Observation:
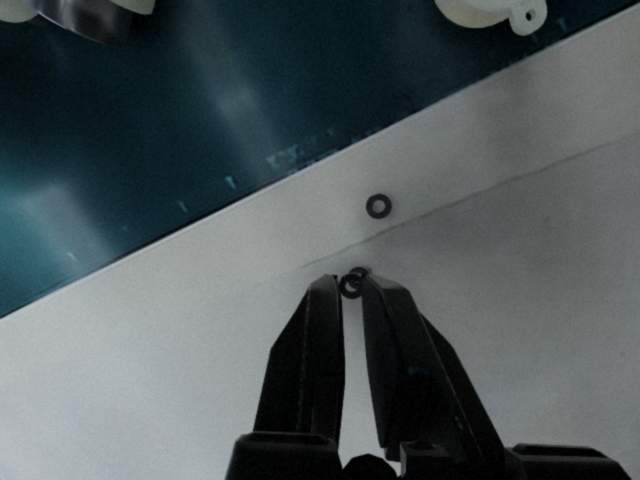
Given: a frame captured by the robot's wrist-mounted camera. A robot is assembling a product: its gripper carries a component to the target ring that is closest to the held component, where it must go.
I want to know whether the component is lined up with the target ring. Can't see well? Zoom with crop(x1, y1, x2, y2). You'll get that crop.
crop(300, 230, 400, 330)
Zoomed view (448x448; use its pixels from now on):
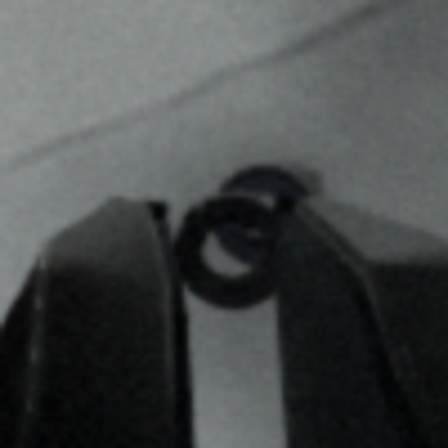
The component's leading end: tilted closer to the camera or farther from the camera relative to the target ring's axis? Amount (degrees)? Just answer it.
8° farther
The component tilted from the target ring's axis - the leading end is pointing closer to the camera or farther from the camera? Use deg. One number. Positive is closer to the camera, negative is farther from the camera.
-8
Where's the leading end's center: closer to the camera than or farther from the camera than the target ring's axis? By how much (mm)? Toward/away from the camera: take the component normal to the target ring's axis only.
3 mm closer
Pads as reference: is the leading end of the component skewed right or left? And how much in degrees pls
Hard to tell from this view: somewhere between 13° left and 27° right. A closer look or another angle would help.
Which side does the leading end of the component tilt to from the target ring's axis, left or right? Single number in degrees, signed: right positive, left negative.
-3
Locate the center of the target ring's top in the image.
(264, 221)
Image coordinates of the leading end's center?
(232, 246)
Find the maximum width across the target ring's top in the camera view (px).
106
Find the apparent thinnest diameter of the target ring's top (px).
96
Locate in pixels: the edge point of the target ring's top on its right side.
(317, 214)
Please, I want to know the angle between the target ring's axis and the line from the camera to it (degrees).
24
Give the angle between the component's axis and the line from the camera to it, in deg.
18
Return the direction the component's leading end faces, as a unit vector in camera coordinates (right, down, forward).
[0.03, -0.15, 0.99]
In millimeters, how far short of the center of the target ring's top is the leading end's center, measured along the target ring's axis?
12 mm
